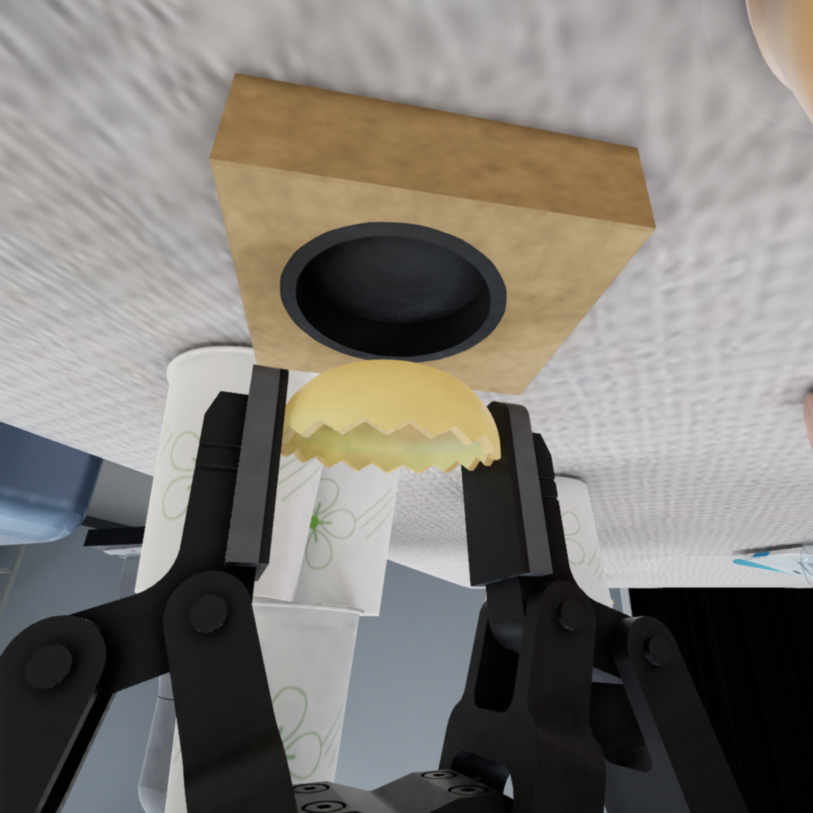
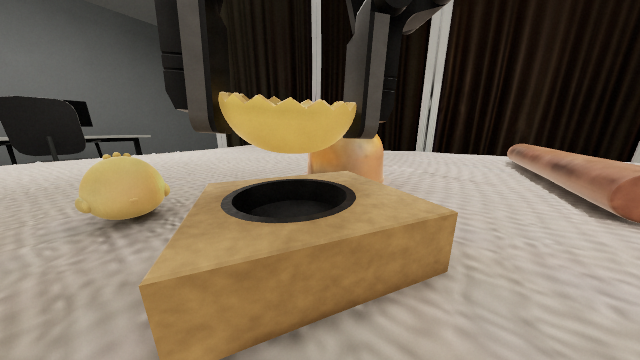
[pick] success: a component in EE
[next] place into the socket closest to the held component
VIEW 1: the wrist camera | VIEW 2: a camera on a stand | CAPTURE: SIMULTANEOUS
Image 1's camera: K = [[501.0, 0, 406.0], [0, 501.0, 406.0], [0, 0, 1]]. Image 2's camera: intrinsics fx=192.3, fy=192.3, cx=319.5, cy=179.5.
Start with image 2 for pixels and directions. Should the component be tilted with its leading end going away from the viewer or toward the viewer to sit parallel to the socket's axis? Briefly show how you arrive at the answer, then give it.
If it were straight, the component would be seen about 85° from end-on
It's seen about 76° from end-on
Its tail end leans 85 - 76 = 9° toward the viewer, so its leading end points away from the viewer
=> toward
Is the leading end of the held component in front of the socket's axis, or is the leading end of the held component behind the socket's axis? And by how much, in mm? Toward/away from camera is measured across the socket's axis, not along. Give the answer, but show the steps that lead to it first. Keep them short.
Image 2: leading end at (290, 148), socket at (291, 193)
Image 1: leading end at (391, 374), socket at (393, 306)
Let g be the gap along the axis, d the offset away from image 2's camera, and s the offset to the right in image 2
s ≈ 0.5 mm
In image 2 it looks 18.0 mm out along the axis: 0.95 g + 0.31 d = 18.0
In image 1 it looks 14.8 mm out along the axis: 0.8 g - 0.57 d + 0.18 s = 14.8
Solving: g = 18.8 mm, d = 0.5 mm
=> behind, 0.5 mm
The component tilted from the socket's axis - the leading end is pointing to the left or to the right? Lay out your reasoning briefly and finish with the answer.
Leading end at (290, 148)
10 mm back along its center line: (290, 122)
If it were straight, that would be at (289, 122)
The difference has a component of 1.5 px to the right
At about 2.65 px/mm, that's 1.5 / 2.65 = 0.6 mm
Its tail end leans asin(0.6 / 10) = 3° that way, so its leading end points to the left
=> left
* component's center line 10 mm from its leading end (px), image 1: (389, 418)
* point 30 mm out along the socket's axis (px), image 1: (385, 422)
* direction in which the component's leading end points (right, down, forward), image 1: [0.04, -0.96, 0.28]
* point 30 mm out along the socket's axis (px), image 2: (288, 118)
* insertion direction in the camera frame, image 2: [0.01, 0.97, 0.25]
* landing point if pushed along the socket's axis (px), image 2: (292, 193)
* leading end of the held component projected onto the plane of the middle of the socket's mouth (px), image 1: (396, 305)
